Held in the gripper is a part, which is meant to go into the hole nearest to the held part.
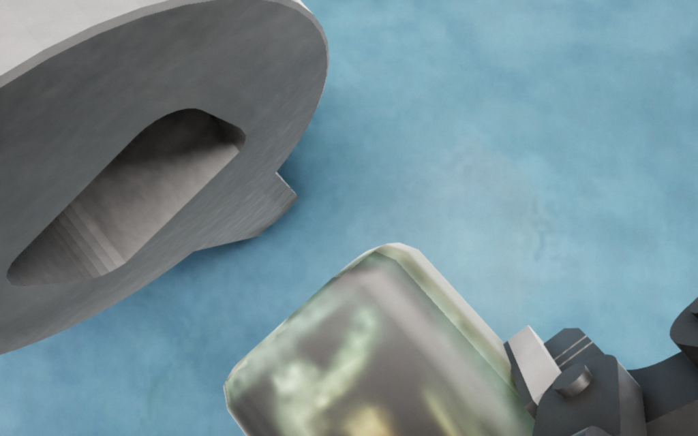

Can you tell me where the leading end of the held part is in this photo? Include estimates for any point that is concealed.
[313, 306]

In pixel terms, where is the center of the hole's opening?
[136, 203]

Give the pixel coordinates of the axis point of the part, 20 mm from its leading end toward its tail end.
[377, 384]

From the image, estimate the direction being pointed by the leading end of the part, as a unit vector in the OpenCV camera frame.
[-0.64, -0.74, 0.17]

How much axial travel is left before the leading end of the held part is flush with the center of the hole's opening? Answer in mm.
42 mm

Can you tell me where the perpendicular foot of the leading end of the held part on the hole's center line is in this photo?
[257, 355]

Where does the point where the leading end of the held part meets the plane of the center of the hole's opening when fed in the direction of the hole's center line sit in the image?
[190, 158]

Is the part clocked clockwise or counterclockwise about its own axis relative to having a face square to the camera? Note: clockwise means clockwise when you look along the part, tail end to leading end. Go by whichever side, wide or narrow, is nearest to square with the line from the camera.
Counterclockwise

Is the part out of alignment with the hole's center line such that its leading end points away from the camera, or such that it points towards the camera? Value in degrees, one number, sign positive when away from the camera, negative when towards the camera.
0

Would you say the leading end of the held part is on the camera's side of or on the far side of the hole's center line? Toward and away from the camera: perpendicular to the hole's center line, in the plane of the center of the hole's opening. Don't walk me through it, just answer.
Camera's side

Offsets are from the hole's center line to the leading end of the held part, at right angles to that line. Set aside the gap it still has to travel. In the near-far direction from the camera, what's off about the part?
It's too near the camera.

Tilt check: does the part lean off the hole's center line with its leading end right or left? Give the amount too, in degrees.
0°
